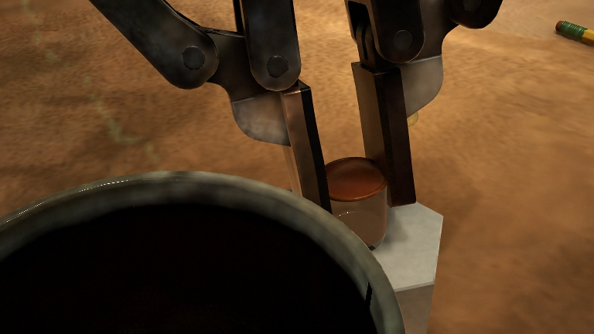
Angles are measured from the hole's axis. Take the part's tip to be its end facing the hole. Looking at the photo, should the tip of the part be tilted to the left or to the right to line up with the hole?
To the left.

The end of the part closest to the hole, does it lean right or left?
It leans right.

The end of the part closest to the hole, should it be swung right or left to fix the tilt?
It should be swung left.

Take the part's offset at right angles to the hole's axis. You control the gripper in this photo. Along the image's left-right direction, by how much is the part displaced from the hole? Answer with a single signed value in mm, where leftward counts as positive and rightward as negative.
-1 mm

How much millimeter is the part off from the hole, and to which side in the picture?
1 mm to the right

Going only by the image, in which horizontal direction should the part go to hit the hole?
Leftward

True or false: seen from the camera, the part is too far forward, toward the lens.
True

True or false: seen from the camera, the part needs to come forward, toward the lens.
False
